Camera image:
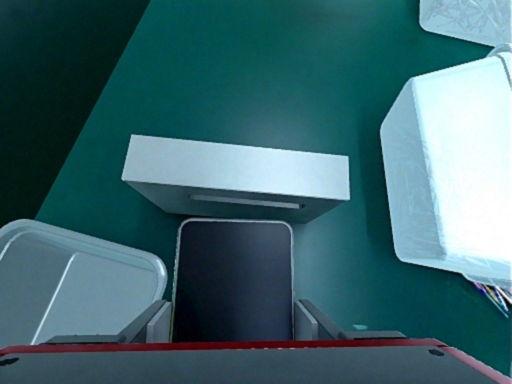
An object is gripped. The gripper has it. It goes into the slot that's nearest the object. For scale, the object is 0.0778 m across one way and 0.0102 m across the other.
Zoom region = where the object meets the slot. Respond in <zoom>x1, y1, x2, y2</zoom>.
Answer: <zoom>150, 150, 380, 380</zoom>
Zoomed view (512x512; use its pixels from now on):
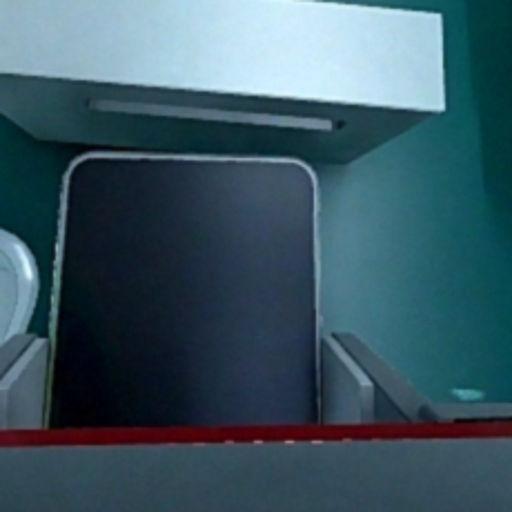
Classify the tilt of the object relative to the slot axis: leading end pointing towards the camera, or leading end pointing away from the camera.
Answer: towards
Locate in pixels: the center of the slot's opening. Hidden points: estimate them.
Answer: (215, 115)
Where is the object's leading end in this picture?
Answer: (193, 154)
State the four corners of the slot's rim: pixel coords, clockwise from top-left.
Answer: (79, 97), (349, 121), (338, 130), (87, 108)
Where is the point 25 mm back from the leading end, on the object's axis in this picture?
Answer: (191, 236)
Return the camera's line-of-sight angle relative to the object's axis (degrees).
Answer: 83
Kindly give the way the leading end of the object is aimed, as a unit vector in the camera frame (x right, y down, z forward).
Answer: [0.01, -0.97, 0.24]
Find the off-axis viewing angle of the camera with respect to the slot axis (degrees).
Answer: 76
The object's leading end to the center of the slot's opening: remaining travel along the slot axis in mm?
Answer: 11.8 mm
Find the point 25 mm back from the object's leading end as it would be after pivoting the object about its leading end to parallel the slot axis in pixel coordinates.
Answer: (186, 236)
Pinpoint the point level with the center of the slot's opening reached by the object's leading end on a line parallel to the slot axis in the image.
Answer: (197, 117)
